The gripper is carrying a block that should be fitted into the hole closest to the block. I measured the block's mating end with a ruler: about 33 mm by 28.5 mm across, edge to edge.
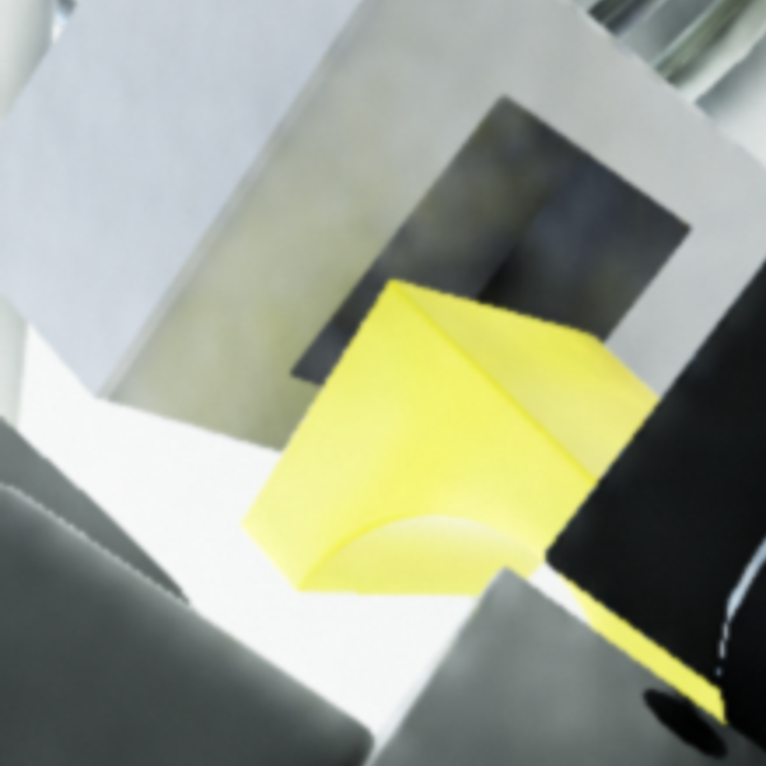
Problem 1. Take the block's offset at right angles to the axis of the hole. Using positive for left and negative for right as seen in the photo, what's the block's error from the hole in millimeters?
+15.3 mm

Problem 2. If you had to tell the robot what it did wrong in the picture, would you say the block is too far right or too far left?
I'd say it's too far left.

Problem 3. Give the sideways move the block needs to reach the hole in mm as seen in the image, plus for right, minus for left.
+15.3 mm

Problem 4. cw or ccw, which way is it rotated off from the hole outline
ccw
